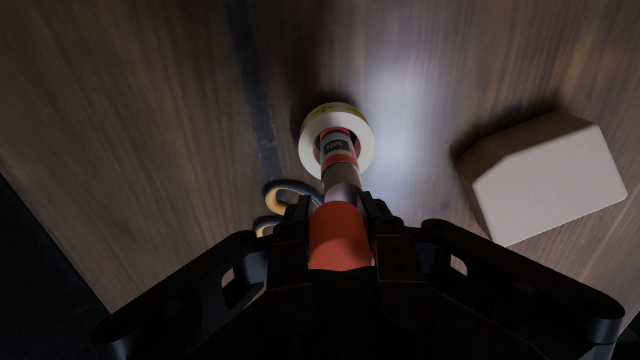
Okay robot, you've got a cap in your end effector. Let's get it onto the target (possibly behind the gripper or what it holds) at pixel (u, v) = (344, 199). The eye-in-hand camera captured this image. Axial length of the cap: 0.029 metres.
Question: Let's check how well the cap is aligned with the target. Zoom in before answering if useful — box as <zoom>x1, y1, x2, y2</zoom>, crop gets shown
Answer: <zoom>250, 150, 390, 290</zoom>
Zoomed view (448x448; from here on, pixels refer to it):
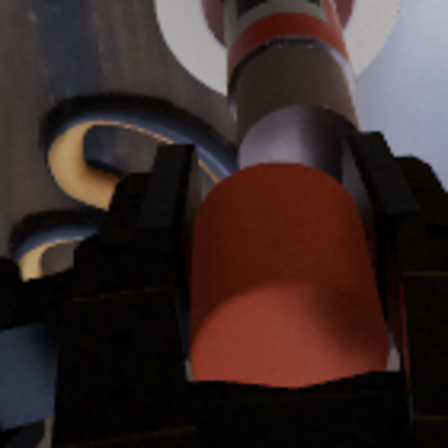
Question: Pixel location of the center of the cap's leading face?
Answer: [277, 233]
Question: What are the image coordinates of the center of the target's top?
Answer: [301, 159]
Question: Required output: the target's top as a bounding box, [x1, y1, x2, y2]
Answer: [237, 104, 366, 210]
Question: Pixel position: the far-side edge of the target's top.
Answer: [307, 209]
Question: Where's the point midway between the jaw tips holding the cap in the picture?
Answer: [272, 202]
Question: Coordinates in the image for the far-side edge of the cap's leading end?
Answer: [285, 299]
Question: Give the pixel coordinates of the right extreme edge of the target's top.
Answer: [366, 151]
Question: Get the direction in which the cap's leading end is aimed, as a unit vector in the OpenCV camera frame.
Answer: [0.00, -0.44, 0.90]
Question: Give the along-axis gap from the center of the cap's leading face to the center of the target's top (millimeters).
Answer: 25 mm
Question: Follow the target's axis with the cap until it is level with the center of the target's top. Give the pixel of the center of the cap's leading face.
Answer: [268, 147]
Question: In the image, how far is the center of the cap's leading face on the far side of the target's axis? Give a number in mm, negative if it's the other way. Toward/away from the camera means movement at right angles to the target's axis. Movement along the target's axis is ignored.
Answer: -3
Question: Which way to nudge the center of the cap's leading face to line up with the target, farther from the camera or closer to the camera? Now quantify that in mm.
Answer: Farther, 3 mm
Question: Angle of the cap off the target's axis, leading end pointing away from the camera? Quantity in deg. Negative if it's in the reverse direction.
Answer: 4
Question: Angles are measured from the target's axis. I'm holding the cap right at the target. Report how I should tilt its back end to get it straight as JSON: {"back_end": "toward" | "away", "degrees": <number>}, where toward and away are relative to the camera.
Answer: {"back_end": "away", "degrees": 4}
